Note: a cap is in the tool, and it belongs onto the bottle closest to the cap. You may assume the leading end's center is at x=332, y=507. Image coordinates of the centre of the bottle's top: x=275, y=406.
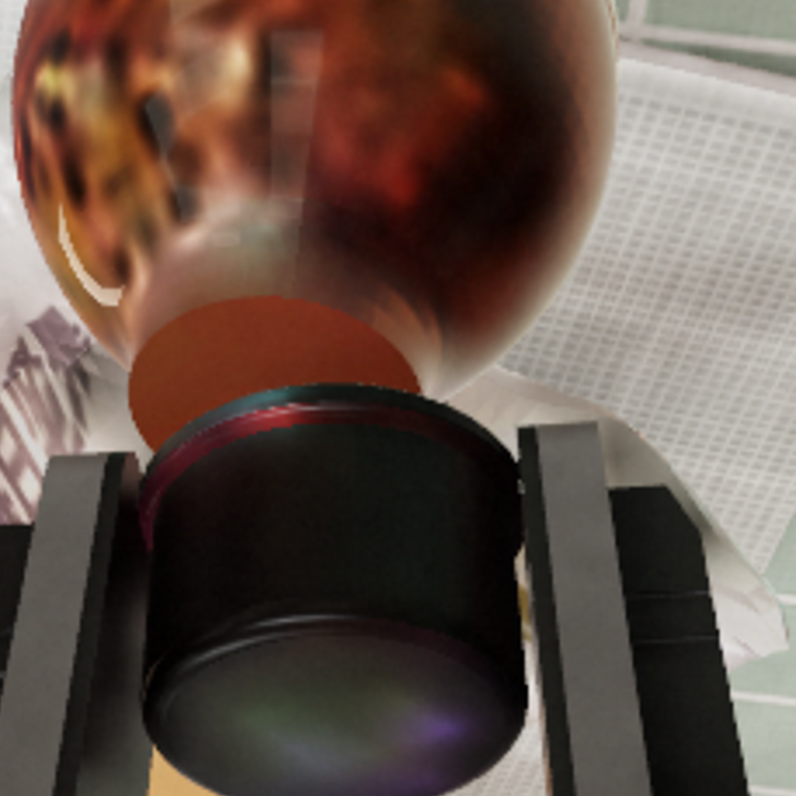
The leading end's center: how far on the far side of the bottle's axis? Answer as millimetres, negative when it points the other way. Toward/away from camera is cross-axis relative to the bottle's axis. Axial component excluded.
3.6

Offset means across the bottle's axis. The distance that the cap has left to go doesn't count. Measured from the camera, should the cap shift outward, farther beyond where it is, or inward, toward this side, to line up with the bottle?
Inward

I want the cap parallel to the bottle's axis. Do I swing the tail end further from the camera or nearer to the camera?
nearer

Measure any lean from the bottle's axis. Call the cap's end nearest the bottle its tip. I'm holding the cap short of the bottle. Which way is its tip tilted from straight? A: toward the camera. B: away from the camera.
A

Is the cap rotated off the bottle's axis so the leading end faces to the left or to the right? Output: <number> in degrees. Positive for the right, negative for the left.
-5

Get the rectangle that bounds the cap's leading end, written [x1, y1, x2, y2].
[136, 380, 526, 617]

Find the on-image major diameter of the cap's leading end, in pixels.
391

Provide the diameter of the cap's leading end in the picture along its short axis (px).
236

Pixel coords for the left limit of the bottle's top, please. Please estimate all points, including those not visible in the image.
x=125, y=390

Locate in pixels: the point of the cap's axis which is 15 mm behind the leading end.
x=334, y=661

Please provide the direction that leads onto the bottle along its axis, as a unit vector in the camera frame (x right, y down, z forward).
[0.07, -0.60, 0.79]

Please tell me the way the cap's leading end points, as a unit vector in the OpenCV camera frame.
[-0.01, -0.67, 0.74]

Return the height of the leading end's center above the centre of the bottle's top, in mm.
7.6

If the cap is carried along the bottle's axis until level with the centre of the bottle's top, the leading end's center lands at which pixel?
x=338, y=442
